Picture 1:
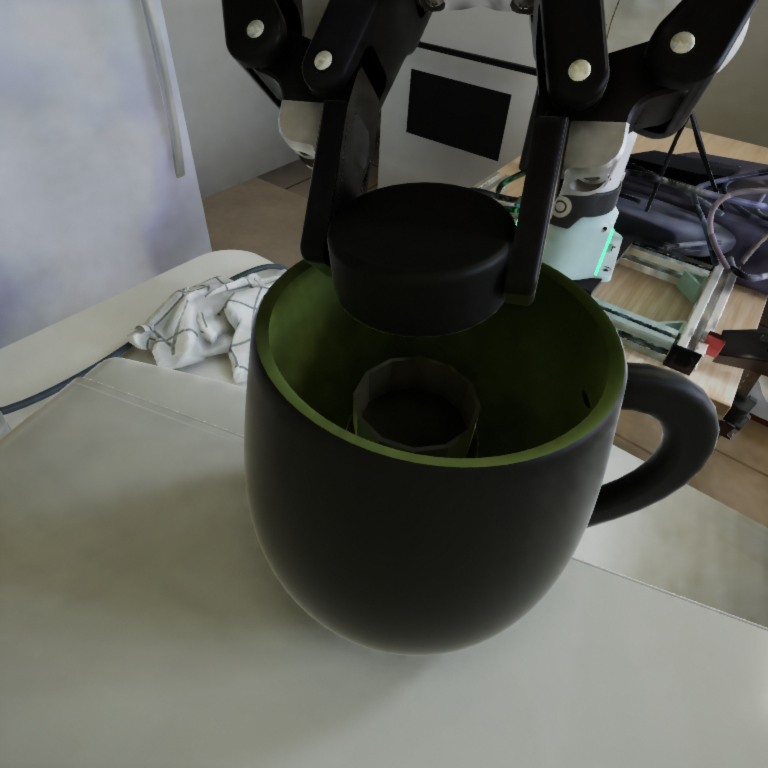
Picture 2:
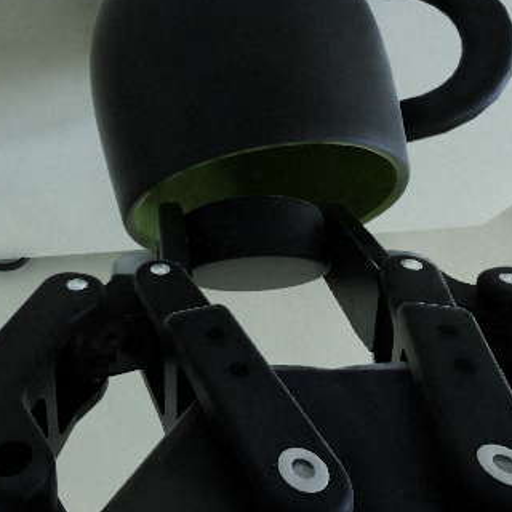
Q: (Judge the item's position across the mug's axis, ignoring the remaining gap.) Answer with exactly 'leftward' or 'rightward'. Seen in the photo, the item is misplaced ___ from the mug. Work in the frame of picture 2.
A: leftward

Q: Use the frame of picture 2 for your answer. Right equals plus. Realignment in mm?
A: 4.8 mm

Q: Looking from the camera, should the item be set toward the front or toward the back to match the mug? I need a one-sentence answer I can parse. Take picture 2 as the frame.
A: It should be set toward the back.

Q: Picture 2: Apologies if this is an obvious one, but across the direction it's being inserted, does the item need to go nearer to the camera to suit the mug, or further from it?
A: further

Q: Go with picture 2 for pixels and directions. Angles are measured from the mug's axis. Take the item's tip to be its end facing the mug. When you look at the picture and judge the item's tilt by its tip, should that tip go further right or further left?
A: The tip should go further left.

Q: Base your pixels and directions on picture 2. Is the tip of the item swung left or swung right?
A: It's swung right.

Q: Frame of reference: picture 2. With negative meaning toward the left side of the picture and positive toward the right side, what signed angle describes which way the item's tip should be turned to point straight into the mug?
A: -6°

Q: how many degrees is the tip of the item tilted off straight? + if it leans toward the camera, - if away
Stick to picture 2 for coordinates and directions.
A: +2°

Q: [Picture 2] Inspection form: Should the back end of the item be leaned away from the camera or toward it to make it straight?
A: The back end should be leaned 2° toward the camera.
